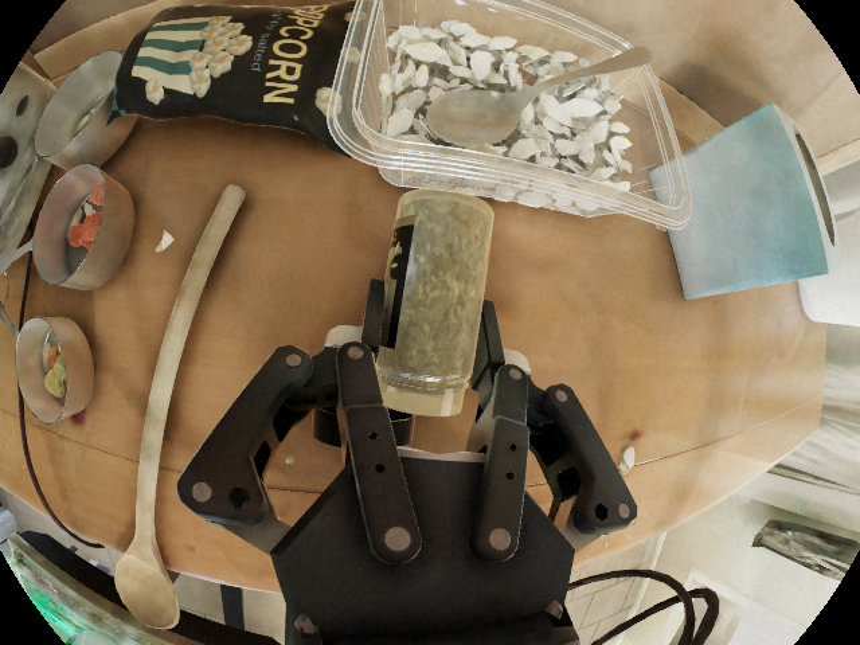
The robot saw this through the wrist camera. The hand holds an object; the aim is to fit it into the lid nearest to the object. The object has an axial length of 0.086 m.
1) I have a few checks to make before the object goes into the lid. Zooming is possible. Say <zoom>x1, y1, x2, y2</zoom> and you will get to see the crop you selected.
<zoom>240, 140, 600, 500</zoom>
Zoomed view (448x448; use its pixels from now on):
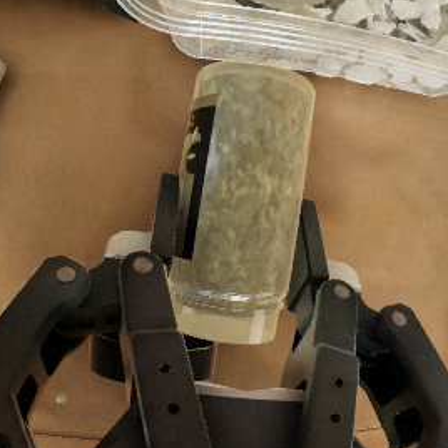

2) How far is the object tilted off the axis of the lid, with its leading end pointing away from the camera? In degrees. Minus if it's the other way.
+4

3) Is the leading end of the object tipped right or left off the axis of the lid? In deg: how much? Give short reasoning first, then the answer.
Leading end at (219, 327)
50 mm back along its center line: (241, 181)
If it were straight, that would be at (236, 183)
The difference has a component of 3.5 px right
At about 2.92 px/mm, that's 3.5 / 2.92 = 1.2 mm
Its back end leans asin(1.2 / 50) = 1° that way, so its leading end points left
Answer: Left, 1°

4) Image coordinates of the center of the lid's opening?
(154, 334)

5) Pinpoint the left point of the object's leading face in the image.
(164, 319)

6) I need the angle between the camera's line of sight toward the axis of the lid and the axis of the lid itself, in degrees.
79°

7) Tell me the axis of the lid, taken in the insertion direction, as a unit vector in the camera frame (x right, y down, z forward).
[-0.12, 0.99, -0.09]

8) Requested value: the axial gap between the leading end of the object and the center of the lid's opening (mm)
5.9 mm

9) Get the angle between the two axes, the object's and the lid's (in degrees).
5°
